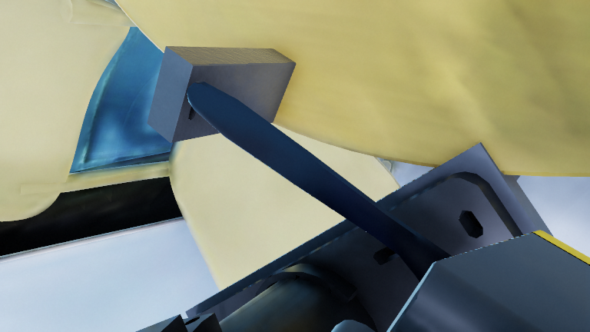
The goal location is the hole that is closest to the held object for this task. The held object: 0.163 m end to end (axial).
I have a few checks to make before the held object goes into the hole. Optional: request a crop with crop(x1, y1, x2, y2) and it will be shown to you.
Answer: crop(130, 10, 280, 160)
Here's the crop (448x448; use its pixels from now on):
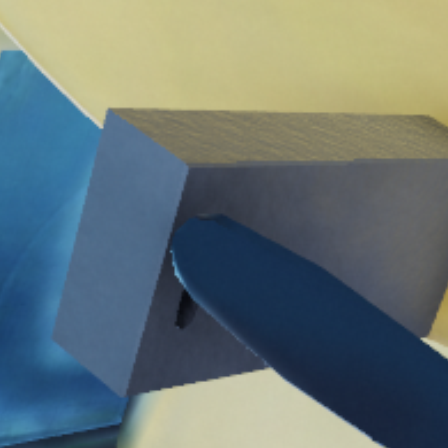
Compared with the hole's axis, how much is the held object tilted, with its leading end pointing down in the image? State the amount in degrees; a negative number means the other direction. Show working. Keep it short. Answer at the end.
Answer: Leading end at x=181, y=237
30 mm back along its center line: x=368, y=377
If it were straight, that would be at x=368, y=376
The difference has a component of 0.5 px down in the image
At about 9.58 px/mm, that's 0.5 / 9.58 = 0.1 mm
Its tail end leans asin(0.1 / 30) = 0° that way
=> 0
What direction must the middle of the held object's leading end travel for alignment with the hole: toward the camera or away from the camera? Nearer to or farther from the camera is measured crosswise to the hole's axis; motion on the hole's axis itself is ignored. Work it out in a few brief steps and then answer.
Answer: Leading end at x=181, y=237, hole at x=195, y=284
Gap along the axis ≈ 2.3 mm
Pushed straight in, it lands at x=168, y=228
Its miss has a component of 55.1 px toward the camera
Scale that way ≈ 5.54 px/mm
Offset = 55.1 / 5.54 = 9.9 mm
=> Away
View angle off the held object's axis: 51°
